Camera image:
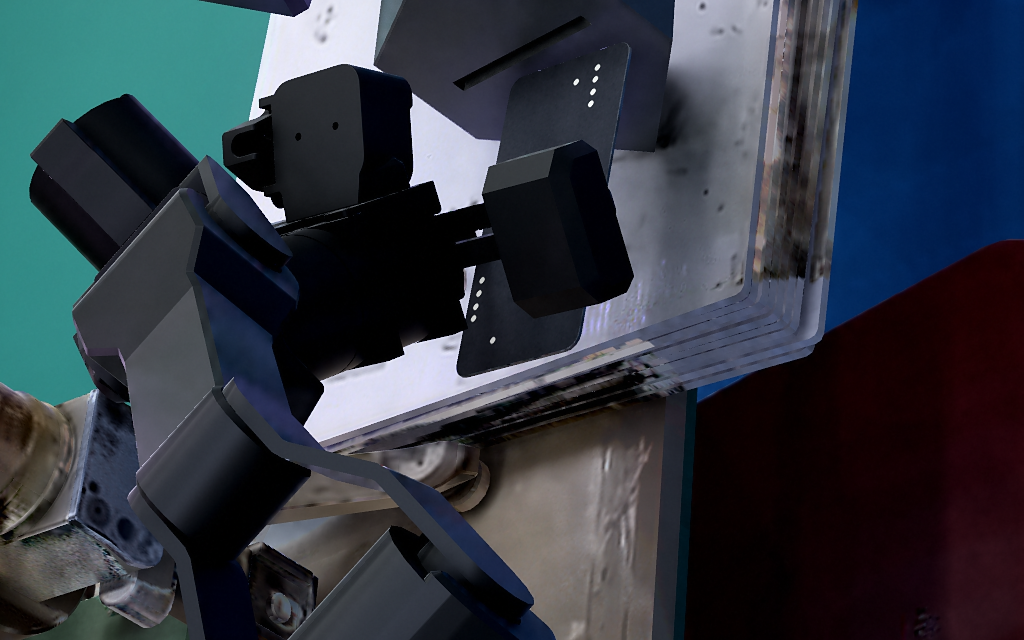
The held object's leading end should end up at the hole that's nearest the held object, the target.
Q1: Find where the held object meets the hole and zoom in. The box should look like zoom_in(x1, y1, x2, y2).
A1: zoom_in(260, 0, 800, 540)
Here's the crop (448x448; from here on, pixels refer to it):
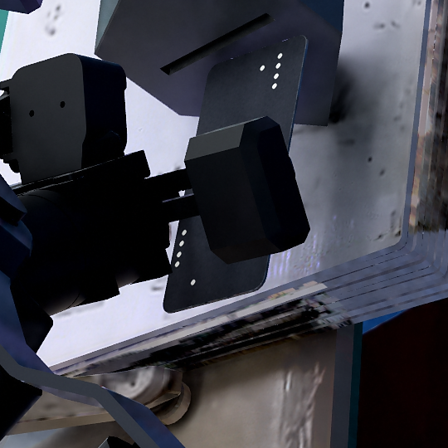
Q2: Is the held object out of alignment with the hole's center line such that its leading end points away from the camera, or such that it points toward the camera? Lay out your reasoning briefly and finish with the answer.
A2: If it were straight, the held object would be seen about 51° from end-on
It's seen about 59° from end-on
Its rear end leans 59 - 51 = 8° away from the camera, so its leading end points toward the camera
Answer: toward
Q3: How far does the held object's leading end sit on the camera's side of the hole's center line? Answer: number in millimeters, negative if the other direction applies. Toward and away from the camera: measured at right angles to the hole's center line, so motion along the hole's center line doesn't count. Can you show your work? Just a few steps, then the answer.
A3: Leading end at (259,49), hole at (216,44)
Gap along the axis ≈ 7.0 mm
Pushed straight in, it lands at (259,39)
Its miss has a component of 8.8 px toward the camera
Scale that way ≈ 1.21 px/mm
Offset = 8.8 / 1.21 = 7.3 mm
Answer: 7.3
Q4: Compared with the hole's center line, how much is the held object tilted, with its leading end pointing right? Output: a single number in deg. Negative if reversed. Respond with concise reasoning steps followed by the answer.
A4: Leading end at (259,49)
50 mm back along its center line: (243,132)
If it were straight, that would be at (253,126)
The difference has a component of 8.9 px left
At about 1.96 px/mm, that's 8.9 / 1.96 = 4.5 mm
Its rear end leans asin(4.5 / 50) = 5° that way, so its leading end points right
Answer: 5
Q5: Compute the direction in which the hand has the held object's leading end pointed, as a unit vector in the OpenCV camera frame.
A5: [0.17, -0.88, 0.44]
